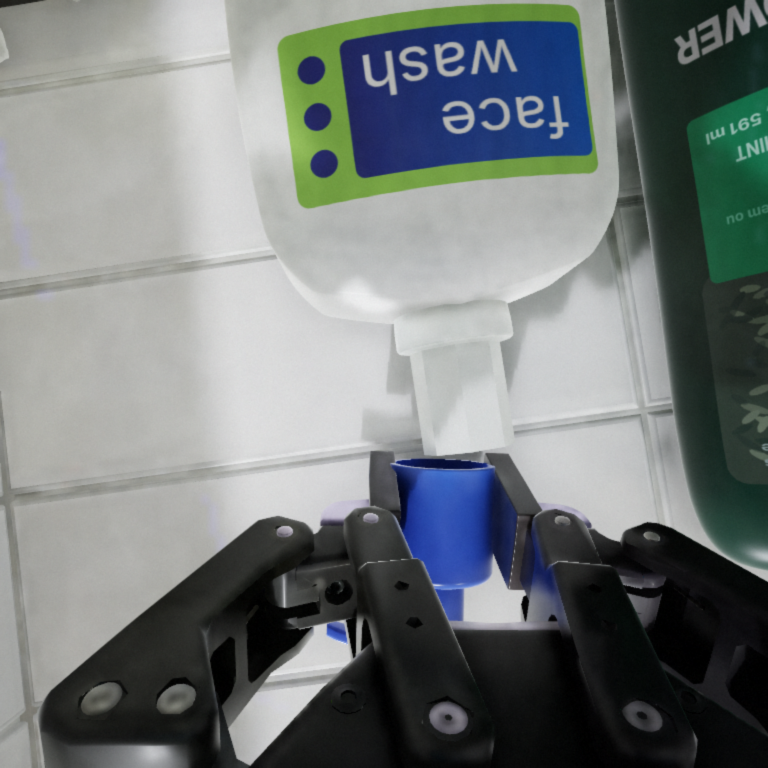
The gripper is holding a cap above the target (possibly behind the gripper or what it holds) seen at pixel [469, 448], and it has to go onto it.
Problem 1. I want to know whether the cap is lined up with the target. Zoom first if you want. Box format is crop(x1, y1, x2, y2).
crop(280, 370, 540, 630)
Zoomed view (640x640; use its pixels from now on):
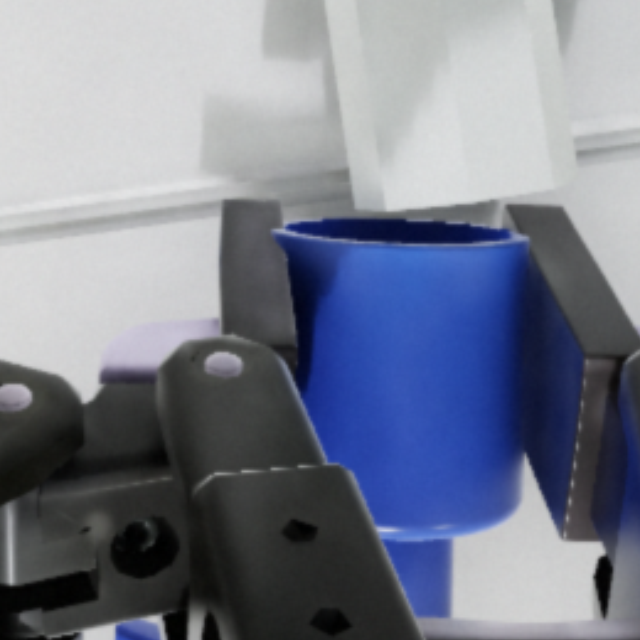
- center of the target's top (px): (466,194)
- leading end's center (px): (398,230)
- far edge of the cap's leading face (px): (399,217)
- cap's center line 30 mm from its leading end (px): (392,492)
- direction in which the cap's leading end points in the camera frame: [0.02, -1.00, 0.03]
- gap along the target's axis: 3.3 mm
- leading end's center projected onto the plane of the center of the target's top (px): (394,201)
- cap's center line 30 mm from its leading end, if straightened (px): (436,491)

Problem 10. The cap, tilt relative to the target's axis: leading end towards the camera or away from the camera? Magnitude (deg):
0 deg

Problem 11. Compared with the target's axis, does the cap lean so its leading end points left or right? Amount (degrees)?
right, 10 deg

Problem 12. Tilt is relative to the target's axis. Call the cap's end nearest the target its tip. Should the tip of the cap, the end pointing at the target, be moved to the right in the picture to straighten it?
No

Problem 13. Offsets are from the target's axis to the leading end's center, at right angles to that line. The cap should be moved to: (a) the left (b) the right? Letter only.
b

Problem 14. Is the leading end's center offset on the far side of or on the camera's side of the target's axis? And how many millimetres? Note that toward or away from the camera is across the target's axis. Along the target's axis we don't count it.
Can't tell exactly from this view: somewhere between 9.0 mm to the camera's side and 5.0 mm to the far side. I'd look again from closer, or from another side.
